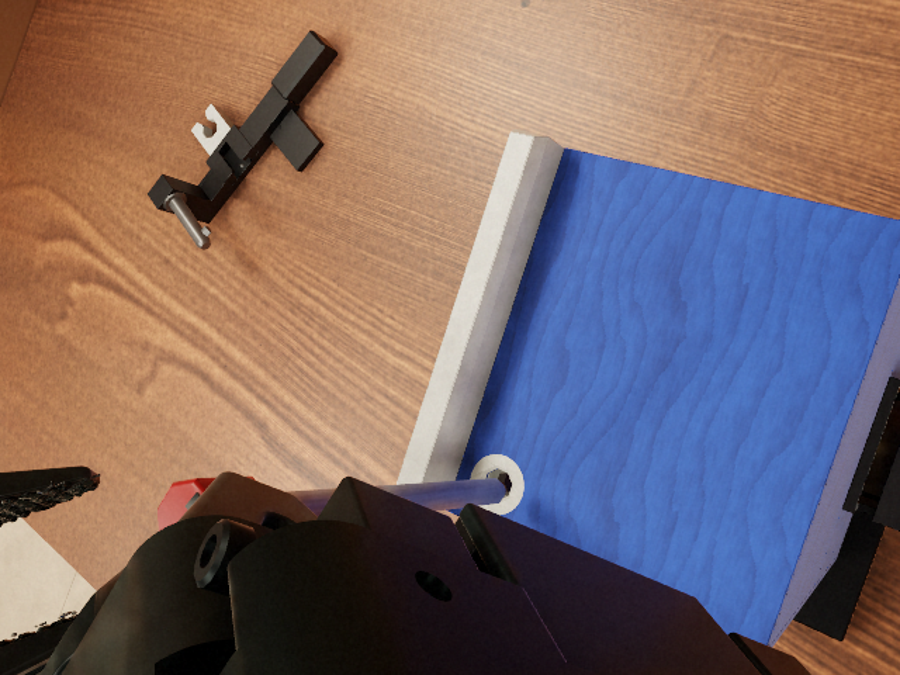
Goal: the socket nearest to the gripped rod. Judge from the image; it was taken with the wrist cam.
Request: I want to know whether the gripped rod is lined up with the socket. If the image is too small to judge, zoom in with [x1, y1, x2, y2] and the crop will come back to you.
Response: [450, 410, 600, 560]
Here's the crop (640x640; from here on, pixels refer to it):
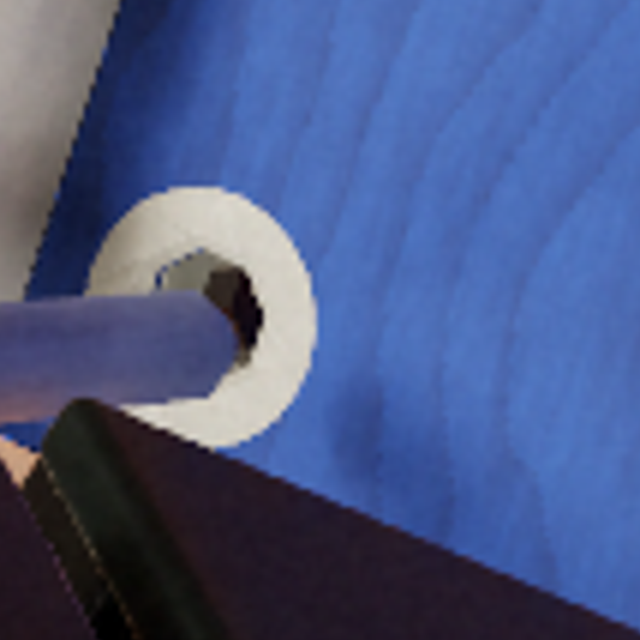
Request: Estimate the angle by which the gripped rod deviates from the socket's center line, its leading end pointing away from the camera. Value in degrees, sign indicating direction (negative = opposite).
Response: 1.0
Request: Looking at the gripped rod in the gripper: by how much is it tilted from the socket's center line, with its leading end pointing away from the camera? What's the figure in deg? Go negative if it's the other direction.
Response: 1.0
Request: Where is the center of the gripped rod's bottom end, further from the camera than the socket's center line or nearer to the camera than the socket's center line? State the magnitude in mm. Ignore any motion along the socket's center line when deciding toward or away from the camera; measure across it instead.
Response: Nearer, 5.8 mm
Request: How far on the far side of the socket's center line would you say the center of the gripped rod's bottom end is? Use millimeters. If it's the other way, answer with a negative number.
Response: -5.8
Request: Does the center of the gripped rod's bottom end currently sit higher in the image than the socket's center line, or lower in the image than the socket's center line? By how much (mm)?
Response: Lower, 1.9 mm
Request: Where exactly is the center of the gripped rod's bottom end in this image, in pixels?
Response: (215, 343)
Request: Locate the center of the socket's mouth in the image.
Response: (197, 317)
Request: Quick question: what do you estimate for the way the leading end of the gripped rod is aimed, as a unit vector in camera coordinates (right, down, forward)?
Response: [0.47, 0.12, 0.87]
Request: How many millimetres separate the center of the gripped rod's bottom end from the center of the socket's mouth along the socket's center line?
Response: 9.7 mm
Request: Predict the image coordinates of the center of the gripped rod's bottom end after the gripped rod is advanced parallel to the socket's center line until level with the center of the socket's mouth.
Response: (276, 334)
